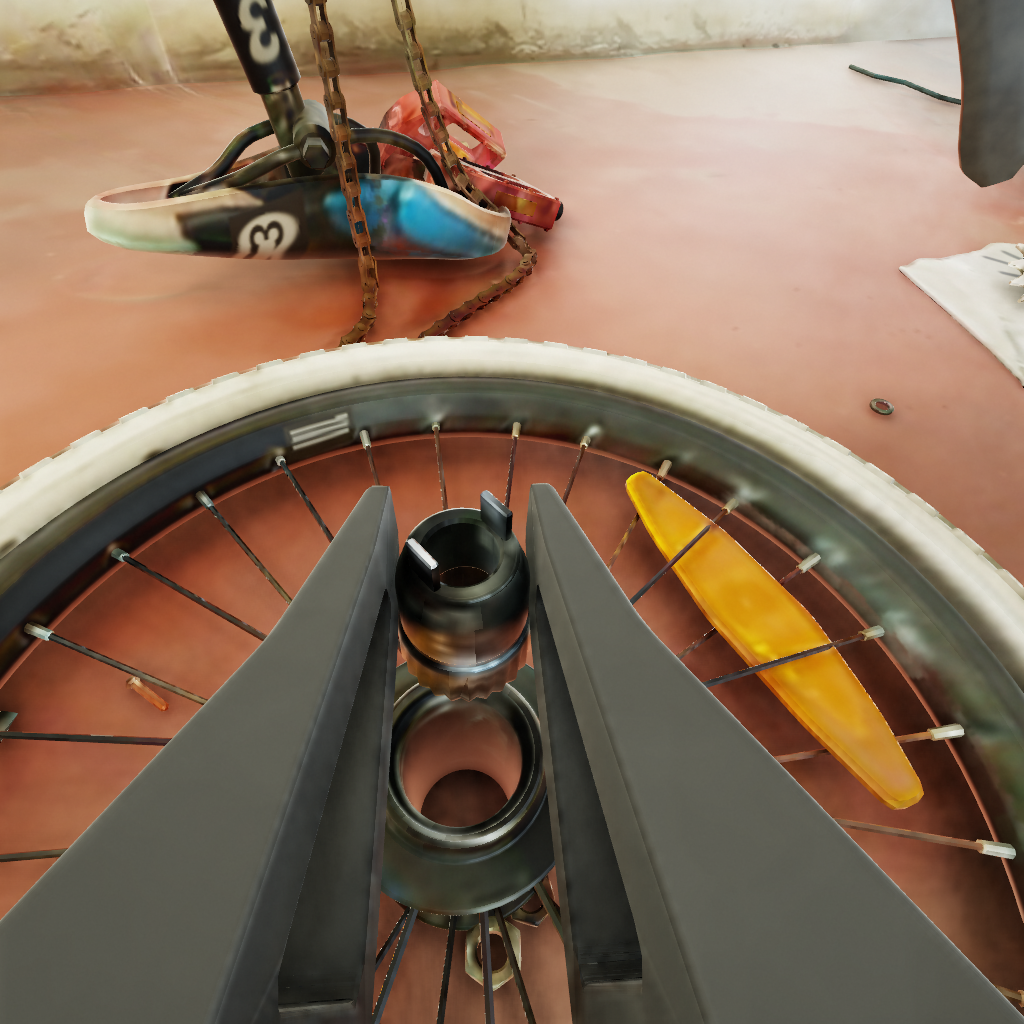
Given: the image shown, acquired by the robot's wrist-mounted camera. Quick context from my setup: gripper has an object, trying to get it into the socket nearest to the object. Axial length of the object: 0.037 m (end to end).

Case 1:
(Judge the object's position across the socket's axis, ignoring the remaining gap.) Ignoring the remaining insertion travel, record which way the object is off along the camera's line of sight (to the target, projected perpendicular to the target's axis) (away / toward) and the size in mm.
Away, 8.6 mm
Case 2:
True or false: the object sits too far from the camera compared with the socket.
True
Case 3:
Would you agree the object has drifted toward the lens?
No
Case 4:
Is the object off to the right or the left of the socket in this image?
The right
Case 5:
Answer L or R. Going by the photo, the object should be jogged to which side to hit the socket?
L
